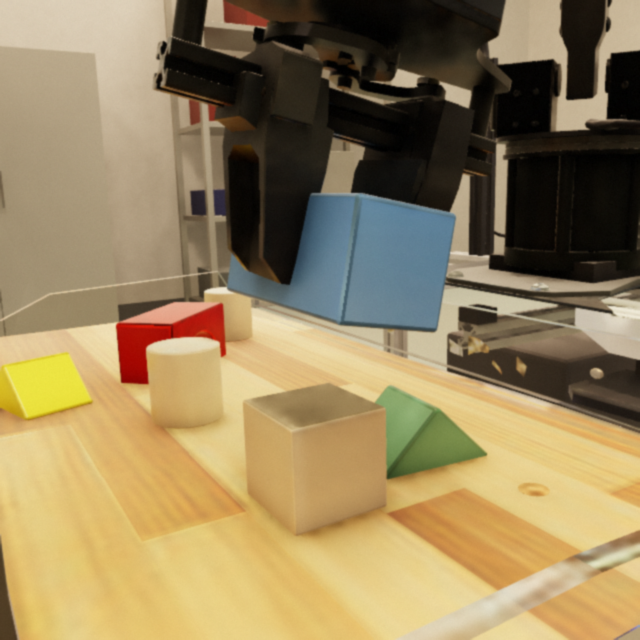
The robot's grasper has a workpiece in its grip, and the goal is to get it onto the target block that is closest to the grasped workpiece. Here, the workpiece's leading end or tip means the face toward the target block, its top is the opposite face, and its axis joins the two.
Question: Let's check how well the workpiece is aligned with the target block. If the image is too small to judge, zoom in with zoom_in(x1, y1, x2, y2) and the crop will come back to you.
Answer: zoom_in(170, 170, 500, 500)
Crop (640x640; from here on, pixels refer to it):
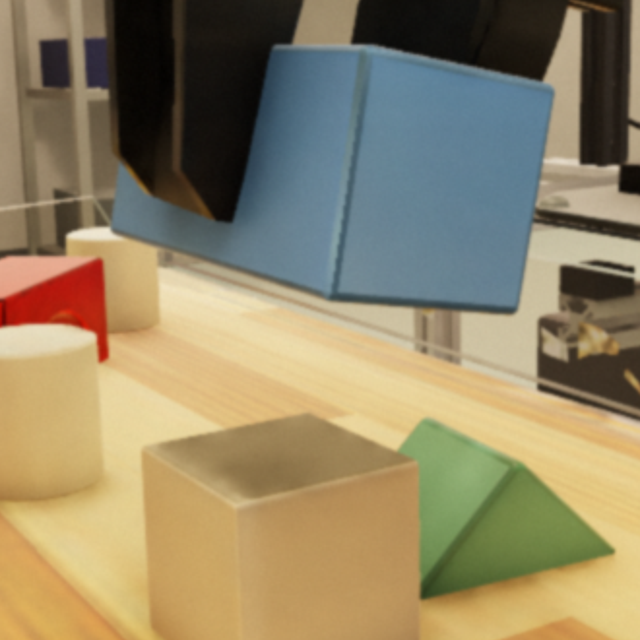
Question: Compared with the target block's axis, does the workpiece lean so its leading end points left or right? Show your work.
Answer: Leading end at (292, 271)
20 mm back along its center line: (314, 125)
If it were straight, that would be at (288, 124)
The difference has a component of 26.0 px right
At about 7.46 px/mm, that's 26.0 / 7.46 = 3.5 mm
Its top leans asin(3.5 / 20) = 10° that way, so its leading end points left
So: left
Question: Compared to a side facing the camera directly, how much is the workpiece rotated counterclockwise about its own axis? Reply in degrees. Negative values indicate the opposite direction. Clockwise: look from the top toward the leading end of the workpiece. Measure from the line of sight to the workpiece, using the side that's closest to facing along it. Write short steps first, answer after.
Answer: Across its leading end, its midline runs from (200, 263) to (377, 279)
Square to the camera, that would run from (188, 256) to (396, 286)
So it's rolled about 33° counterclockwise
So: 33
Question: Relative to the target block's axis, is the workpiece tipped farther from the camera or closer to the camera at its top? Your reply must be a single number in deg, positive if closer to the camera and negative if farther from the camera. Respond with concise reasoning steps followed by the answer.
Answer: If it were straight, the workpiece would be seen about 80° from end-on
It's seen about 85° from end-on
Its top leans 85 - 80 = 5° farther from the camera, so its leading end points closer to the camera
So: -5
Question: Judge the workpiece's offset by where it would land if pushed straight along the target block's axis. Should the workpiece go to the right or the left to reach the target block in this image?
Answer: The left
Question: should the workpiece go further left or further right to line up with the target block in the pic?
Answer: further left
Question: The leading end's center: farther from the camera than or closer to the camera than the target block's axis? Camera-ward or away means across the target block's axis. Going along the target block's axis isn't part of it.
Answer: closer
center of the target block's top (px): (275, 452)
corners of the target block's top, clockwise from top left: (135, 444), (308, 409), (423, 459), (234, 505)
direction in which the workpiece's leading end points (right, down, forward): [-0.14, 0.98, 0.10]
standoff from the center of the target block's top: 26.7 mm
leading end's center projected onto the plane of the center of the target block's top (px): (298, 458)
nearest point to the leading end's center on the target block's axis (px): (269, 268)
